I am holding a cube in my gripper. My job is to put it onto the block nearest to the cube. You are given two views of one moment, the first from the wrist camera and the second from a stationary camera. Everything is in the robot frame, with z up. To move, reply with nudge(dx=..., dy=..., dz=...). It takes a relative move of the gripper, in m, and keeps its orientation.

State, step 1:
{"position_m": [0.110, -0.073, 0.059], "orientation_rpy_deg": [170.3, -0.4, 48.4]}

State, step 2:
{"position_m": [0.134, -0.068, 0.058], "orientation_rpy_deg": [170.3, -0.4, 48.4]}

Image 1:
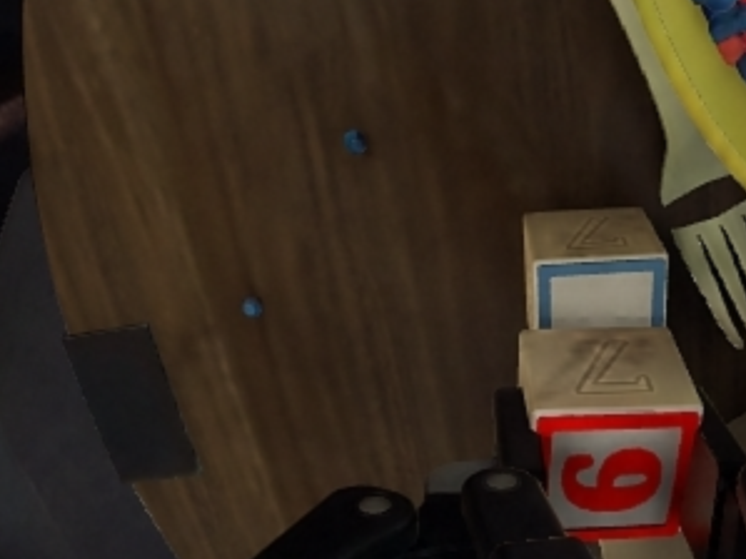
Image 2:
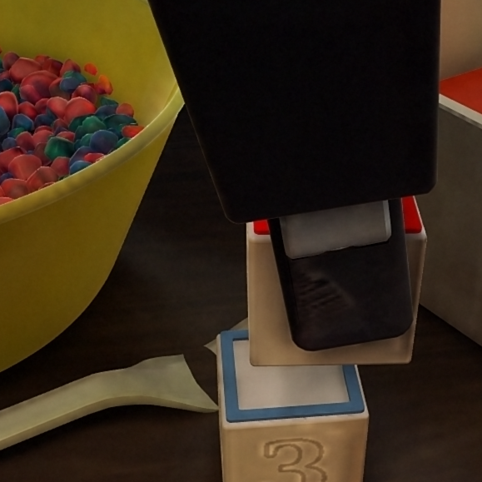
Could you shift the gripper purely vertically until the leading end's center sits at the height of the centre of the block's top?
nudge(dx=0.000, dy=0.000, dz=-0.018)

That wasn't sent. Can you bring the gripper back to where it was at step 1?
nudge(dx=-0.024, dy=-0.005, dz=0.001)
